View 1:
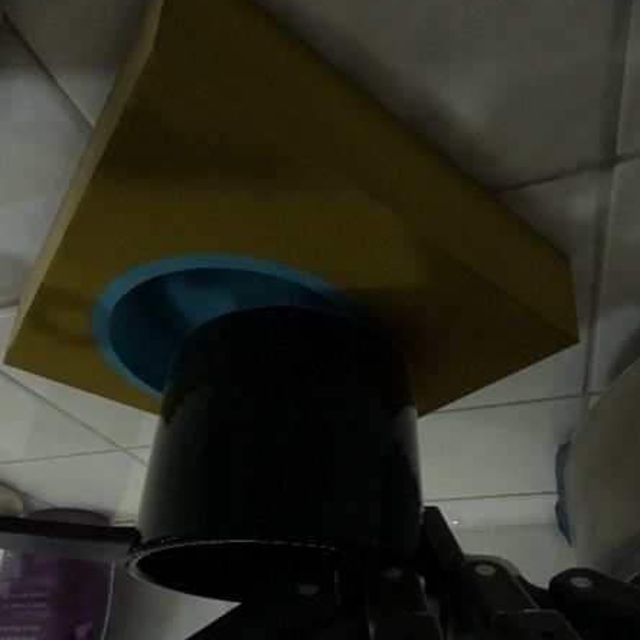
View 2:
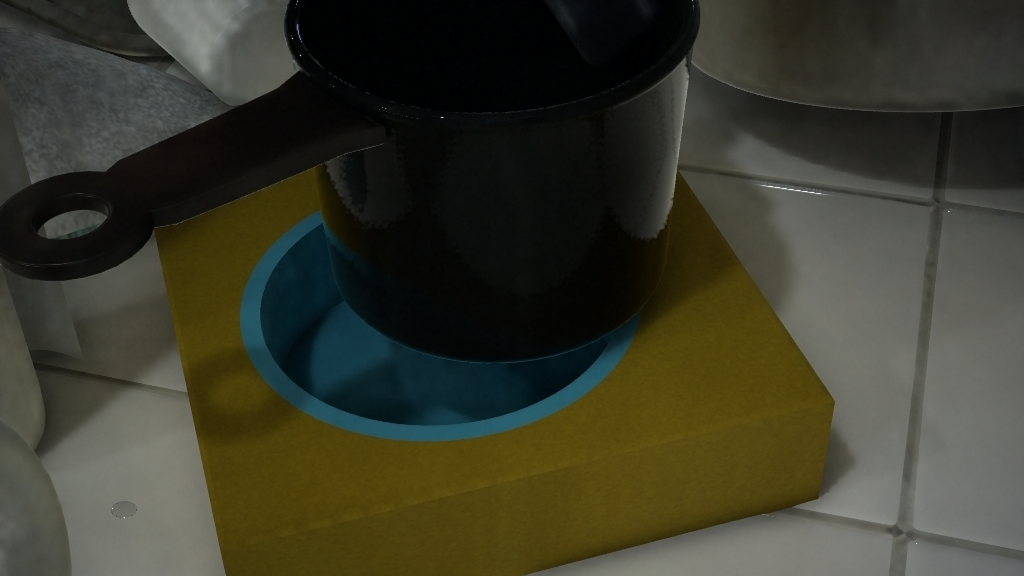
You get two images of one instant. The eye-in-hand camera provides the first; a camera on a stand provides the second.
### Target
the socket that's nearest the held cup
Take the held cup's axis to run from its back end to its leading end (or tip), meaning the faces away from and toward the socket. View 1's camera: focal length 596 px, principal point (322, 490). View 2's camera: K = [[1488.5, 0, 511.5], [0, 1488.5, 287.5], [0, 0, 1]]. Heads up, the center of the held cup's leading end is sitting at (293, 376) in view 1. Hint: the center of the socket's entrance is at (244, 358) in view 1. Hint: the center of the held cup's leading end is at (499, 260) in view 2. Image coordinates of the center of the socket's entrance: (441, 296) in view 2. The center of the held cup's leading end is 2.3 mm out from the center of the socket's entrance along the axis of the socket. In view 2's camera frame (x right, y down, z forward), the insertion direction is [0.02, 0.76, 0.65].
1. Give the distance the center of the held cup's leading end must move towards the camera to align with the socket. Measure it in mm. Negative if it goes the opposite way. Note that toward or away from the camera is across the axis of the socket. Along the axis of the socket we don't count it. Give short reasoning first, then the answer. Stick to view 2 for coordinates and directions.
View 2: leading end at (499, 260), socket at (441, 296)
View 1: leading end at (293, 376), socket at (244, 358)
Let g be the gap along the axis, d the offset away from view 2's camera, and s the offset to the right in view 2
s ≈ 12.6 mm
In view 2 it looks 6.9 mm out along the axis: 0.76 g + 0.65 d - 0.02 s = 6.9
In view 1 it looks 3.0 mm out along the axis: 0.85 g - 0.4 d + 0.35 s = 3.0
Solving: g = 2.3 mm, d = 8.3 mm
Answer: 8.3

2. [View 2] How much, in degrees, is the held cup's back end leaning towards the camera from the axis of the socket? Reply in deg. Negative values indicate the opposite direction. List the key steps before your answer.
If it were straight, the held cup would be seen about 51° from end-on
It's seen about 51° from end-on
Its back end leans 51 - 51 = 0°
Answer: 0

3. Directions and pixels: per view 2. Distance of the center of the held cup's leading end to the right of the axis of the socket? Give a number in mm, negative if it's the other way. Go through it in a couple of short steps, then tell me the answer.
Leading end at (499, 260), socket at (441, 296)
Gap along the axis ≈ 2.3 mm
Pushed straight in, it lands at (499, 268)
Its miss has a component of 59.5 px to the right
Scale that way ≈ 4.72 px/mm
Offset = 59.5 / 4.72 = 12.6 mm
Answer: 12.6

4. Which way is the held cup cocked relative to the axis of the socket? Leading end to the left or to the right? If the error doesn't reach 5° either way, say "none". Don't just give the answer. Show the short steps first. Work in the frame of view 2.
Leading end at (499, 260)
50 mm back along its center line: (491, 56)
If it were straight, that would be at (493, 58)
The difference has a component of 1.3 px to the left
At about 5.22 px/mm, that's 1.3 / 5.22 = 0.2 mm
Its back end leans asin(0.2 / 50) = 0° that way
Answer: none
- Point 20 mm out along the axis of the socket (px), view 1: (237, 420)
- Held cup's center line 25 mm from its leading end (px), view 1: (288, 453)
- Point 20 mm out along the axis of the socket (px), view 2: (436, 221)
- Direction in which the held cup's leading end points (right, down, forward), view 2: [0.02, 0.77, 0.64]
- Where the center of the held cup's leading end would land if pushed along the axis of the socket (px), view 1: (294, 369)

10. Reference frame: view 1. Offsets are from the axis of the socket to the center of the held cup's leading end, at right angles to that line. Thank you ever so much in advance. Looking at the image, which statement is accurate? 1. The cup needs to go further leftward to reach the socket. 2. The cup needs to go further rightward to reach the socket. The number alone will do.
1

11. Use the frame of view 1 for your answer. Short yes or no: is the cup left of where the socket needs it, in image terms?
No
